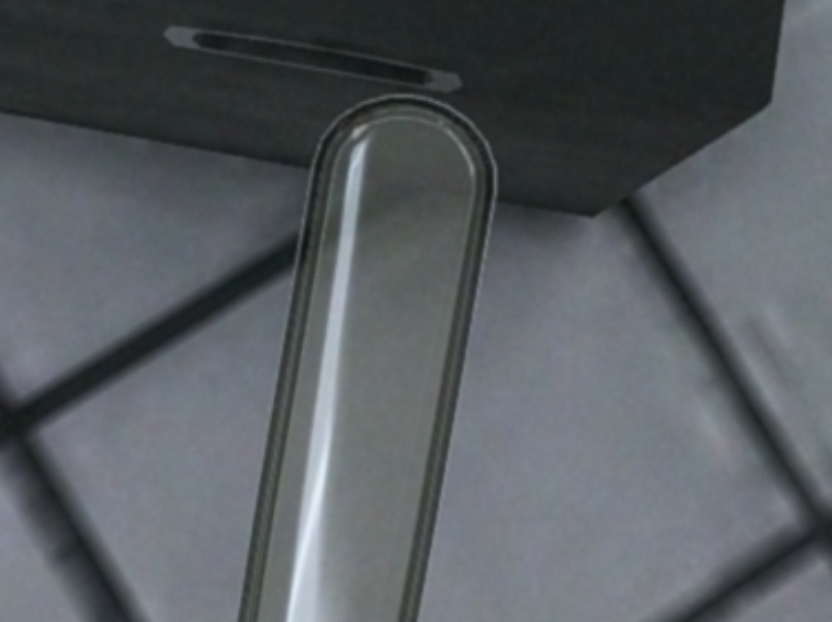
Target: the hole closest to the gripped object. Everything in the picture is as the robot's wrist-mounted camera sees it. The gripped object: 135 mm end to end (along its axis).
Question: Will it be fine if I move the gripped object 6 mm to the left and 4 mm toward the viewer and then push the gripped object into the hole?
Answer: No. Swing the gripped object's back end 11 degrees toward the viewer, pivoting on its leading end. Then make that move, and slide it straight in.
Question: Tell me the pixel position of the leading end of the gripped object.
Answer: (418, 96)
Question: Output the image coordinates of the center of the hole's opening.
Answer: (313, 58)
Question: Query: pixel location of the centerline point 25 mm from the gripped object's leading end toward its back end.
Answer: (345, 527)
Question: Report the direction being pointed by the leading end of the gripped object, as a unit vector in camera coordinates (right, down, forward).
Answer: [0.16, -0.98, -0.06]
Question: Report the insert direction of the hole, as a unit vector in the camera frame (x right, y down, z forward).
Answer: [0.17, -0.98, 0.13]
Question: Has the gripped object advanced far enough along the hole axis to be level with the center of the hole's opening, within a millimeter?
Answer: Yes
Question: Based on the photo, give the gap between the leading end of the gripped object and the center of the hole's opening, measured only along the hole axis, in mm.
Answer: 0 mm
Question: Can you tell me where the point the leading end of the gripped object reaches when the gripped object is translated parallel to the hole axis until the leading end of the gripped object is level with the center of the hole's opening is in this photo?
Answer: (419, 89)
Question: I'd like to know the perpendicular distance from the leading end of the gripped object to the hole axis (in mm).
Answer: 7 mm
